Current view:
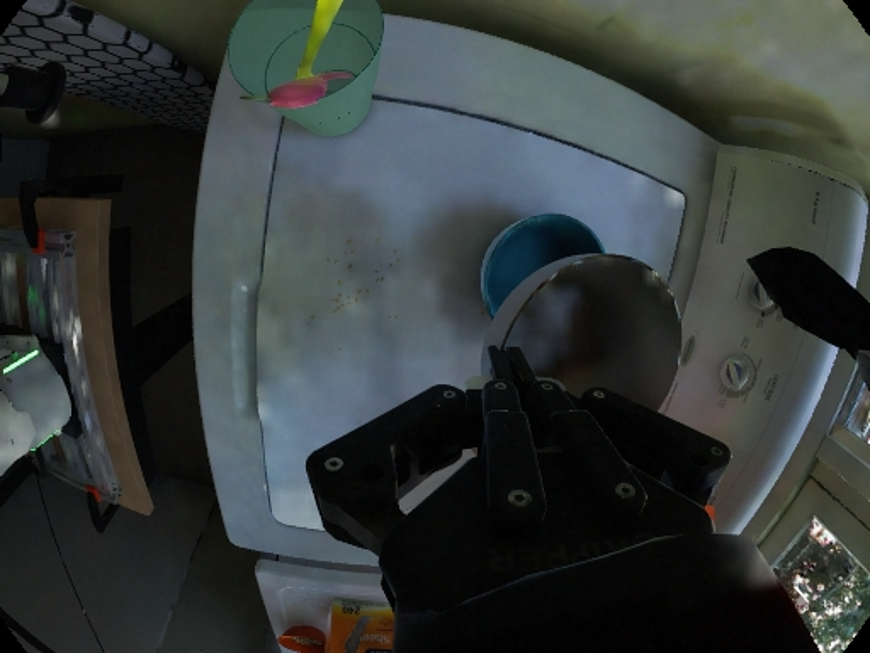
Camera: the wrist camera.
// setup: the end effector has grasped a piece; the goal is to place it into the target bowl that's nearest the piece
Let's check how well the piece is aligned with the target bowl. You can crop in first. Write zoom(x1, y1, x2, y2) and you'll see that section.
zoom(390, 130, 700, 440)
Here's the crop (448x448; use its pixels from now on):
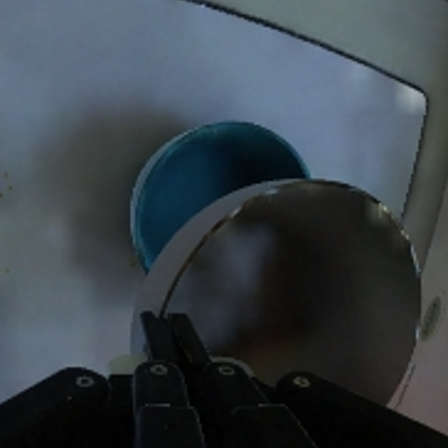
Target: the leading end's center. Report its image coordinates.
[235, 296]
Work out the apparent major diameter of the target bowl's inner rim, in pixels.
191 px
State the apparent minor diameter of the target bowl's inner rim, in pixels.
169 px
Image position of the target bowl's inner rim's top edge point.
[239, 126]
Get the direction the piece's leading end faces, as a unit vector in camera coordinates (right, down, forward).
[-0.12, -0.27, 0.96]
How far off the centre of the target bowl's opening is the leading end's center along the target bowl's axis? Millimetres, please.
Can't tell exactly at this size: about 44 to 75 mm. A closer look would settle it.
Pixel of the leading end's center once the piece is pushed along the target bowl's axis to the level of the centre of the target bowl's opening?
[185, 254]
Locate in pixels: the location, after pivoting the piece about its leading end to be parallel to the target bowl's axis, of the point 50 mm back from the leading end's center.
[289, 344]
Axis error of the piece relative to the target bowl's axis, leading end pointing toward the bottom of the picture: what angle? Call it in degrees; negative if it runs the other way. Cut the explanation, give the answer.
4
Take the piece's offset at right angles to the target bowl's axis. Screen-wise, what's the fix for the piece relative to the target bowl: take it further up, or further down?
Take it further up on the screen.
